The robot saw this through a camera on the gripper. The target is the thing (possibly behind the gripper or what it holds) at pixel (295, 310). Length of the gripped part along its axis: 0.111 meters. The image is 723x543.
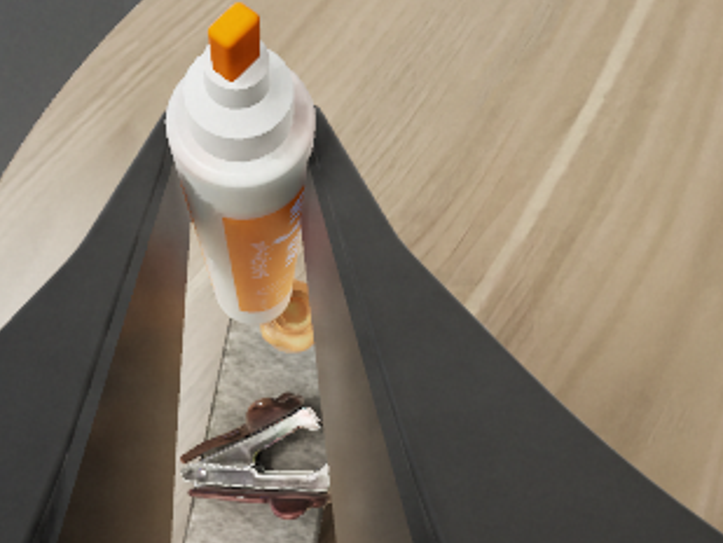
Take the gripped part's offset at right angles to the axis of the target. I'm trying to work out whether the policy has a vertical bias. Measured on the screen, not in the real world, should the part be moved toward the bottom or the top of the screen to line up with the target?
Bottom

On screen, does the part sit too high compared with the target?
Yes

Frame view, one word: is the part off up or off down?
up

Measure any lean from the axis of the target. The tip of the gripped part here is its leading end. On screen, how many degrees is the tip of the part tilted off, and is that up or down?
1.7°, down

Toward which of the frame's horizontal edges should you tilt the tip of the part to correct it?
Toward the top edge

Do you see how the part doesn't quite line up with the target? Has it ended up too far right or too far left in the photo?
It's ended up too far left.

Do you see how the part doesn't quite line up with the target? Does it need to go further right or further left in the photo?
It needs to go further right.
